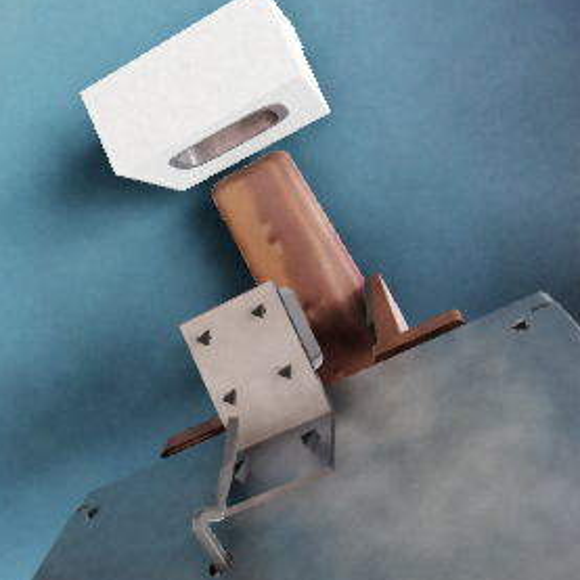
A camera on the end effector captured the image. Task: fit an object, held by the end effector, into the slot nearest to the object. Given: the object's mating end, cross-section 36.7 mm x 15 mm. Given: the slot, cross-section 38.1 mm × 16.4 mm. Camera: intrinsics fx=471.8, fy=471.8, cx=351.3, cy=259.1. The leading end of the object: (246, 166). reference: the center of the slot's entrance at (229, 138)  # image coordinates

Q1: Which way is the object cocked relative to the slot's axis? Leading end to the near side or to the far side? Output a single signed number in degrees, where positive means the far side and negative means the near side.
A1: -11
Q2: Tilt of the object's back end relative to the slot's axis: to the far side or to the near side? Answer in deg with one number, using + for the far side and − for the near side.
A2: 11
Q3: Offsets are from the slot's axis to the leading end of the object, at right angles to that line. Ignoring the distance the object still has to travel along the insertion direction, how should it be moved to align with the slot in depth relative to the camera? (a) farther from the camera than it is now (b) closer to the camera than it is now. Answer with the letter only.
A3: b
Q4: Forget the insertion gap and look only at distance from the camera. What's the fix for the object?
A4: Move it toward the camera.
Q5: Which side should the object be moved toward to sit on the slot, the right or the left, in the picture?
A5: left
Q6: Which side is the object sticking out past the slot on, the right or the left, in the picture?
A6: right
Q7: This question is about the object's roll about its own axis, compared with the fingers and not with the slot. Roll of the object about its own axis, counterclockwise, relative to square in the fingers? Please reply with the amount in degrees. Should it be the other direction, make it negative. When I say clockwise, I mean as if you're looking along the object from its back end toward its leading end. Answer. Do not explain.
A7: -2
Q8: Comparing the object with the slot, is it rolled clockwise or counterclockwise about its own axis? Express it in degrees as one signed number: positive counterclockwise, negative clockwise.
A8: -2
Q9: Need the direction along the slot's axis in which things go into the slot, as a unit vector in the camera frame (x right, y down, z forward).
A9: [-0.42, -0.91, 0.06]
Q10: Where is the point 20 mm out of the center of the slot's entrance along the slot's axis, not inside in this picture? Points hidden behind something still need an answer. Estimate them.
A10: (252, 189)
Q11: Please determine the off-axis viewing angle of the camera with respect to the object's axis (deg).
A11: 83
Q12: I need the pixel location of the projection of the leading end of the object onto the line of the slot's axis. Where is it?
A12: (233, 146)
